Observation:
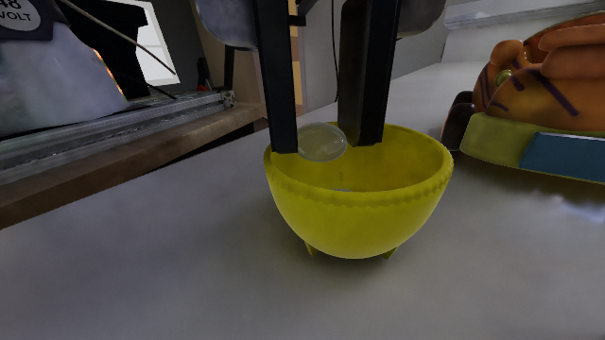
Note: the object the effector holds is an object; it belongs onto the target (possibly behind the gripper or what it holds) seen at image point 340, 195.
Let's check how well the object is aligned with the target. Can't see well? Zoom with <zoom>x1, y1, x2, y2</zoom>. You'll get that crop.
<zoom>250, 110, 390, 250</zoom>
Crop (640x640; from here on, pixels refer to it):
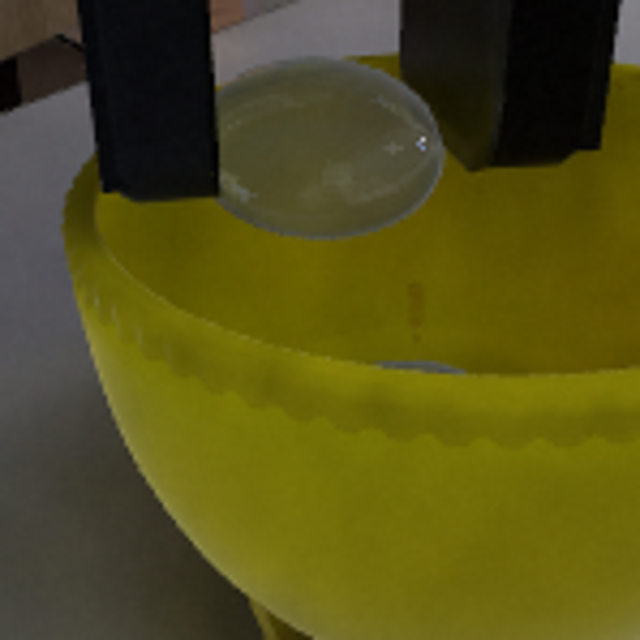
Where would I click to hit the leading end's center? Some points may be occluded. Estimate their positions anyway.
(313, 173)
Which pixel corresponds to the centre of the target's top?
(413, 392)
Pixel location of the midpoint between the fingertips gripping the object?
(320, 135)
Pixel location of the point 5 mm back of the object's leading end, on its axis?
(315, 115)
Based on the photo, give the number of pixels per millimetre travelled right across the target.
10.9
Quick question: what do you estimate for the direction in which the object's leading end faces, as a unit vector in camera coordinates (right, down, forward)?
[0.02, 0.76, 0.64]
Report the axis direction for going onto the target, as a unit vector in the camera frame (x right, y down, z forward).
[0.07, 0.86, 0.50]
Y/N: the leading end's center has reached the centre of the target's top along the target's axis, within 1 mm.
No
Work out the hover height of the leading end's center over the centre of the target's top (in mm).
24 mm
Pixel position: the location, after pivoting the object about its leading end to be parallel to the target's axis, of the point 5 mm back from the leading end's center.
(311, 111)
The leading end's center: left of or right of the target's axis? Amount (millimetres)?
Left, 8 mm
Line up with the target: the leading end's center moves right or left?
Right
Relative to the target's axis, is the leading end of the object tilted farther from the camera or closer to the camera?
Farther
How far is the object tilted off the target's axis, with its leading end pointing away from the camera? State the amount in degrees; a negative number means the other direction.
+10
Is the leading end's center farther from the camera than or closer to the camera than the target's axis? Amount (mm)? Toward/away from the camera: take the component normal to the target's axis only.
Closer, 4 mm
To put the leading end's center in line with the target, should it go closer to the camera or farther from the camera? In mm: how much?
Farther, 4 mm
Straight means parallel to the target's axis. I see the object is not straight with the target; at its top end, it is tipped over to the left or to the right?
It is tipped to the right.
